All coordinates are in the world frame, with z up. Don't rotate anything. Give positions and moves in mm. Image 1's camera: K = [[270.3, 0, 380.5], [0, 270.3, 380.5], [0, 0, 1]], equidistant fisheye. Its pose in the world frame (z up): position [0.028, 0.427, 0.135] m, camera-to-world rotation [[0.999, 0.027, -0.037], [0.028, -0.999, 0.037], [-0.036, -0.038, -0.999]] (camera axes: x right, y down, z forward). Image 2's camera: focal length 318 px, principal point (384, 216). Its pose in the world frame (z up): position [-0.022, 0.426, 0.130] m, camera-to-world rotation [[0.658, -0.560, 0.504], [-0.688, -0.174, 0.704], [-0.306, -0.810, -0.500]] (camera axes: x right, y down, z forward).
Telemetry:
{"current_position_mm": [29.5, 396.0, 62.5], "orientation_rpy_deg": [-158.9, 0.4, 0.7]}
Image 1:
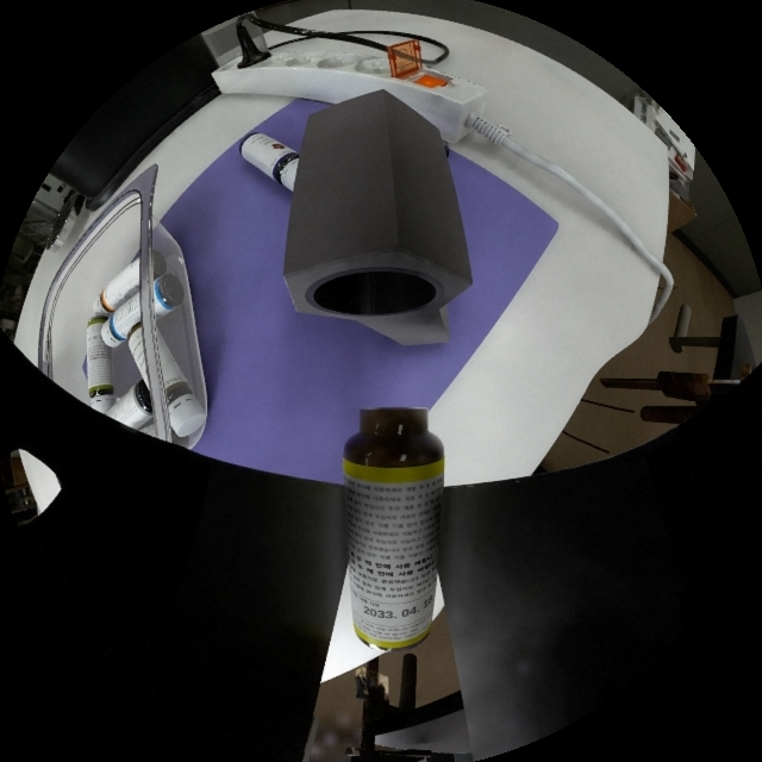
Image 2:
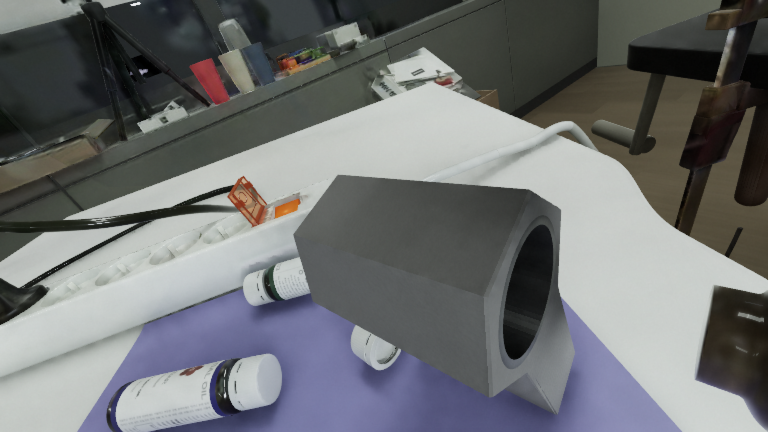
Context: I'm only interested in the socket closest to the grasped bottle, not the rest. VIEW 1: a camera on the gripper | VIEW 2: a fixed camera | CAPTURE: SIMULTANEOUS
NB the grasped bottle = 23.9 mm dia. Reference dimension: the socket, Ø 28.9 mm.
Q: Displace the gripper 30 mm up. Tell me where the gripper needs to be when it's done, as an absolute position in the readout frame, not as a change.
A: [29.5, 396.0, 92.5]
